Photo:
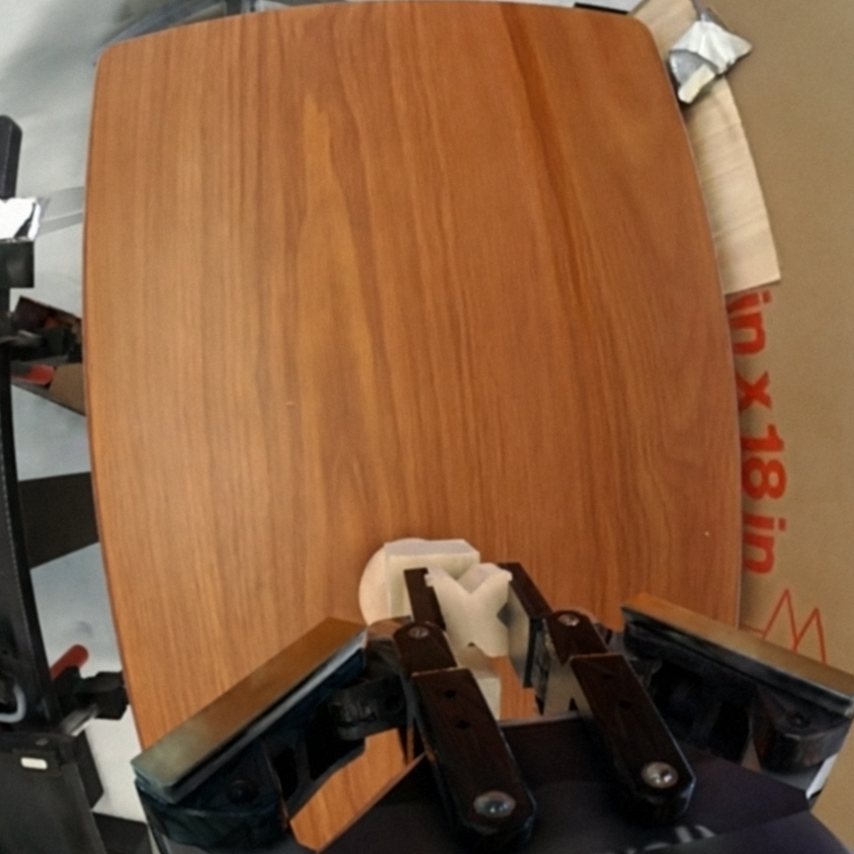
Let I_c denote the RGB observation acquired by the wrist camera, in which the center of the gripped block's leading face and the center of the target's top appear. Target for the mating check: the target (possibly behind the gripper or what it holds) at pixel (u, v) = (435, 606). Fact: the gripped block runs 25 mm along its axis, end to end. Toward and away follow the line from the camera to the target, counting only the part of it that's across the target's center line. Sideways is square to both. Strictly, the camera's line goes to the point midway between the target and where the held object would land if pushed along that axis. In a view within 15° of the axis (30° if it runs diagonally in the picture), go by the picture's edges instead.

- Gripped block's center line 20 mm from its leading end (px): (467,614)
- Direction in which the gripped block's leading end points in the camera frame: [-0.01, 0.00, 1.00]
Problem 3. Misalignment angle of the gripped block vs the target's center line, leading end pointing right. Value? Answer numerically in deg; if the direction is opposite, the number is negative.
-3
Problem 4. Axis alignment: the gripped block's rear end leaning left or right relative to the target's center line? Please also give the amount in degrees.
Right, 3 deg
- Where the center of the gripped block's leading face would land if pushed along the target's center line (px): (455,600)
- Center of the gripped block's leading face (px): (456,602)
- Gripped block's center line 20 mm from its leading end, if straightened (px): (466,621)
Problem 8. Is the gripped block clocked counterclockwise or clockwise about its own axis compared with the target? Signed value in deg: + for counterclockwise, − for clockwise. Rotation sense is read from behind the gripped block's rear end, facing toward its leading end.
0
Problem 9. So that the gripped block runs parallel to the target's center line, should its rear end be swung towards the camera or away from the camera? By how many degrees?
Away, 4 deg
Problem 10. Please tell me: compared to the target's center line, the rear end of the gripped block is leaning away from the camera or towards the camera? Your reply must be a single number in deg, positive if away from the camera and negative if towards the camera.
-4
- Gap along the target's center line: 2.4 mm
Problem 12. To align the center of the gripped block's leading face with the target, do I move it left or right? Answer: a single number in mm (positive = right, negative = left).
-6.5
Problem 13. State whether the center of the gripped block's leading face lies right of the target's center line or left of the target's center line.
Right
